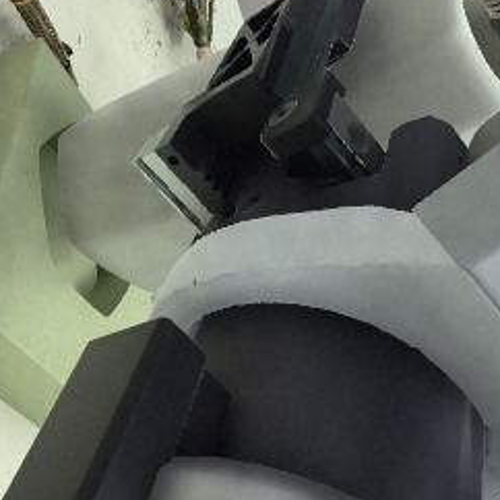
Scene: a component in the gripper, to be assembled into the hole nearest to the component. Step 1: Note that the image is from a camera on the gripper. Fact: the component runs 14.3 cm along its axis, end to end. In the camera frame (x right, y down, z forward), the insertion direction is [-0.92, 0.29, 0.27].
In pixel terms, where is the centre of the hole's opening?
[92, 214]
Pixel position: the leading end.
[134, 192]
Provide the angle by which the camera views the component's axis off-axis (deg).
42 deg
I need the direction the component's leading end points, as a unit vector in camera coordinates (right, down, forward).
[-0.67, 0.35, 0.65]
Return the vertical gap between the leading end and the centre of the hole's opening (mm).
17.4 mm
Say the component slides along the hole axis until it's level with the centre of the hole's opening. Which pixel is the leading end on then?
[94, 203]
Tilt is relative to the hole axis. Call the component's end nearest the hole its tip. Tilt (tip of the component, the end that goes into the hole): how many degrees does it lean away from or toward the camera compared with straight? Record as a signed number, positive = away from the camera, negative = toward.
26°
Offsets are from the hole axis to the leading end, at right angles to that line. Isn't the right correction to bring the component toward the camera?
Yes
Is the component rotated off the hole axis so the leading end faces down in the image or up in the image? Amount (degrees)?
down, 5 deg
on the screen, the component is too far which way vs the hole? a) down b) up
b
